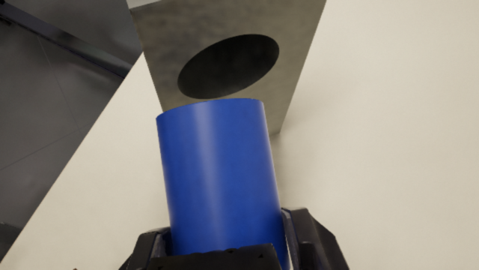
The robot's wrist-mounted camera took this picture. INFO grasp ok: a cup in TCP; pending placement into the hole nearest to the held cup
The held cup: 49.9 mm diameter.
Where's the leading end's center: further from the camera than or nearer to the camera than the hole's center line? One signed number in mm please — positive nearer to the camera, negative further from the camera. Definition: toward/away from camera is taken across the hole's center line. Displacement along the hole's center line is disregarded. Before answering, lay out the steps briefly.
Leading end at x=210, y=112, hole at x=229, y=69
Gap along the axis ≈ 19.6 mm
Pushed straight in, it lands at x=196, y=77
Its miss has a component of 5.2 px nearer to the camera
Scale that way ≈ 1.02 px/mm
Offset = 5.2 / 1.02 = 5.1 mm
Final answer: 5.1

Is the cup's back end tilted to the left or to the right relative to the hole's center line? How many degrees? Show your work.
Leading end at x=210, y=112
50 mm back along its center line: x=226, y=220
If it were straight, that would be at x=248, y=213
The difference has a component of 24.9 px to the left
At about 2.29 px/mm, that's 24.9 / 2.29 = 10.9 mm
Its back end leans asin(10.9 / 50) = 13° that way, so its leading end points to the right
Final answer: 13 degrees left

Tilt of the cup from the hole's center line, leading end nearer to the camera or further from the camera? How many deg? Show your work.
If it were straight, the cup would be seen about 66° from end-on
It's seen about 79° from end-on
Its back end leans 79 - 66 = 13° further from the camera, so its leading end points nearer to the camera
Final answer: 13 degrees nearer

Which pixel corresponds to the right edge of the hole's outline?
x=279, y=50

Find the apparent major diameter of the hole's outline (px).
108

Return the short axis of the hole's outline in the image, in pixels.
53

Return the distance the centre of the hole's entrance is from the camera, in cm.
19.8 cm

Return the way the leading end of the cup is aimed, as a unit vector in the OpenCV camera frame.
[-0.16, -0.98, 0.12]
